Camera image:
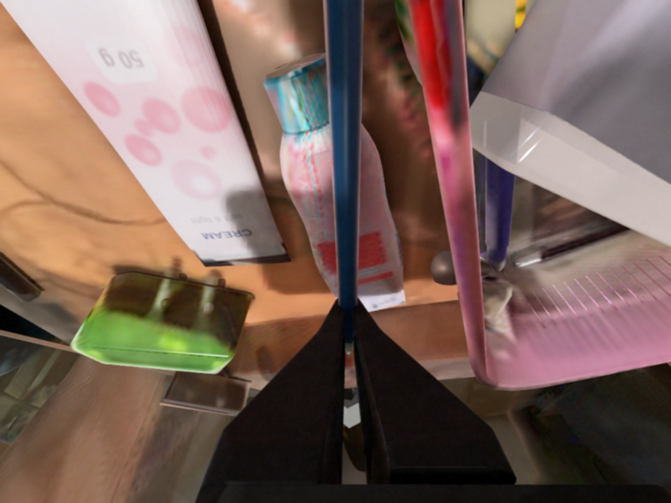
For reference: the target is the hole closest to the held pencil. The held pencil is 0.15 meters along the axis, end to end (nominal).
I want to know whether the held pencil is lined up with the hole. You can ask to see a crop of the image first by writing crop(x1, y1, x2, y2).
crop(290, 310, 420, 440)
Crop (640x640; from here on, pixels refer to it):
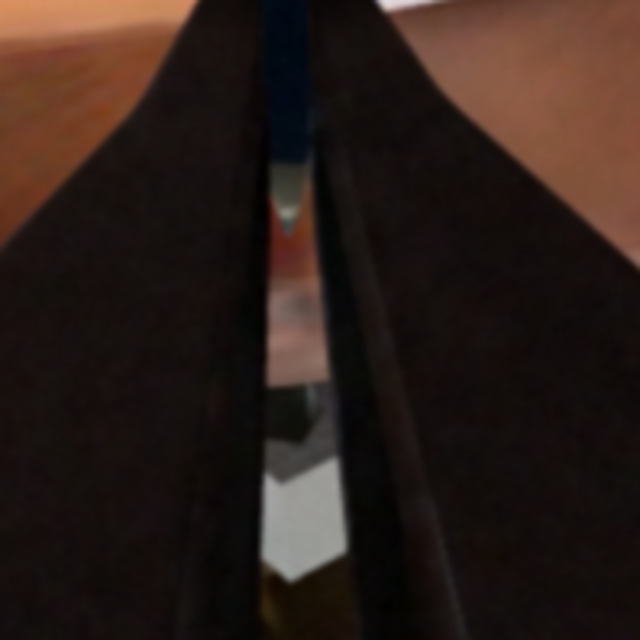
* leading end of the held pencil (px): (288, 233)
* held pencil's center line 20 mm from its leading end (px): (286, 125)
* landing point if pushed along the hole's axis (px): (299, 420)

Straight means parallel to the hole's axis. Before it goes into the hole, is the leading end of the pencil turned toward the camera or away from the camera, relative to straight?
toward

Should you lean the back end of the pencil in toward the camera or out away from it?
toward

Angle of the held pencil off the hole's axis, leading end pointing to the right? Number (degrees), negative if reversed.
-1

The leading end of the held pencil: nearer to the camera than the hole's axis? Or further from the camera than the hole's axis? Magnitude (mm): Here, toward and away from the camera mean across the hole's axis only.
1.7 mm nearer

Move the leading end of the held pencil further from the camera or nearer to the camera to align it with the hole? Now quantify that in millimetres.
1.7 mm further
